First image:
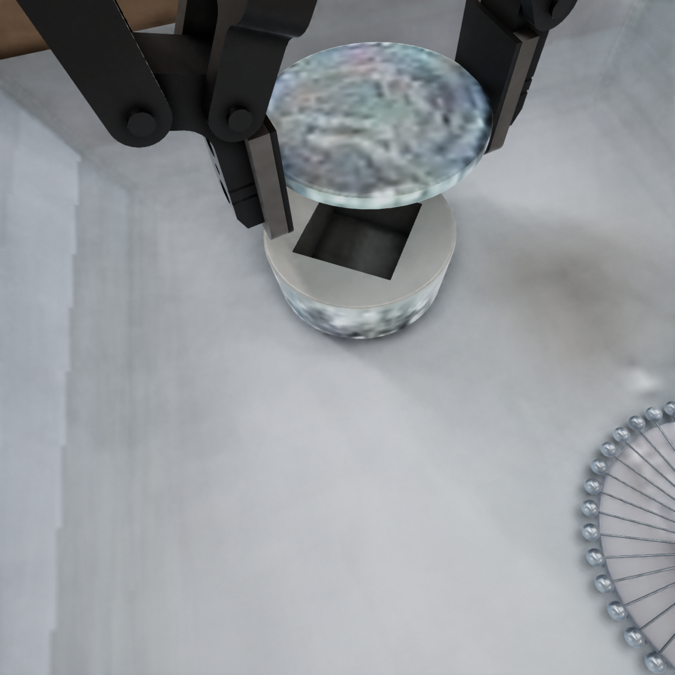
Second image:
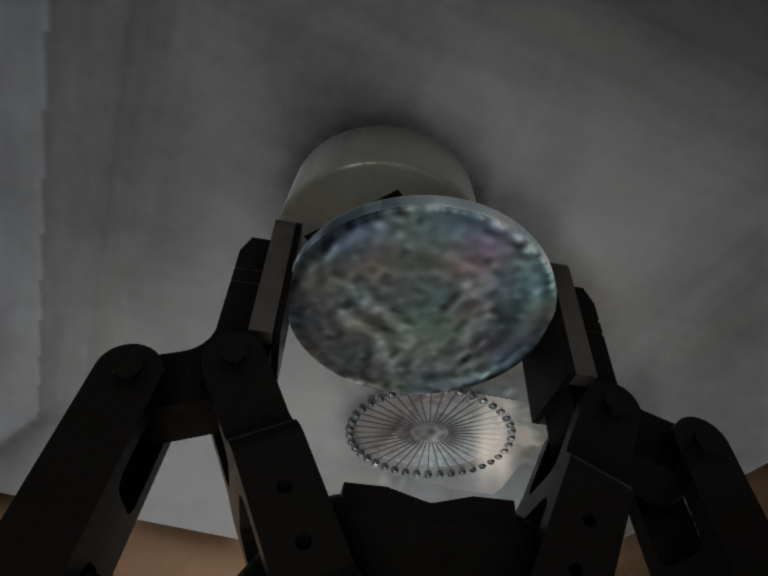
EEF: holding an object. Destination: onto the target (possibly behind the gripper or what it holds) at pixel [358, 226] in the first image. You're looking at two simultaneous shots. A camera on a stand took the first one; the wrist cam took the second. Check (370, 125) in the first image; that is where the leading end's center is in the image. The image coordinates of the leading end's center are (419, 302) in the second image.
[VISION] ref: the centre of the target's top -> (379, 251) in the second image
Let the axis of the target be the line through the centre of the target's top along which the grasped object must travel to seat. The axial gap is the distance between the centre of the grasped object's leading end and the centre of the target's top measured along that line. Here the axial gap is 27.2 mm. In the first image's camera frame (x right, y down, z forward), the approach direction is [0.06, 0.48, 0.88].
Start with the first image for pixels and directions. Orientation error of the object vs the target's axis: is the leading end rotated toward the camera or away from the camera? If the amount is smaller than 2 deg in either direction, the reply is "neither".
neither
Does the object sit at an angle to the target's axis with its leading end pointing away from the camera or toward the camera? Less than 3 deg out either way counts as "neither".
neither
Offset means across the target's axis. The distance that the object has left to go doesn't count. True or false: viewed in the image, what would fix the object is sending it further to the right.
False
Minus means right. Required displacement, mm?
4.0 mm
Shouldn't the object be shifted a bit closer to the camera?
Yes
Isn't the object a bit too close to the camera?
No
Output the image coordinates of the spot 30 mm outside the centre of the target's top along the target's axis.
(356, 150)
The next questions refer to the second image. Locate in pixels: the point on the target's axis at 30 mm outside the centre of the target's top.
(374, 330)
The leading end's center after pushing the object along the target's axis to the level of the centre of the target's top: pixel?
(418, 231)
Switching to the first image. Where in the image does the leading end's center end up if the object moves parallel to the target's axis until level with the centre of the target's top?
(370, 195)
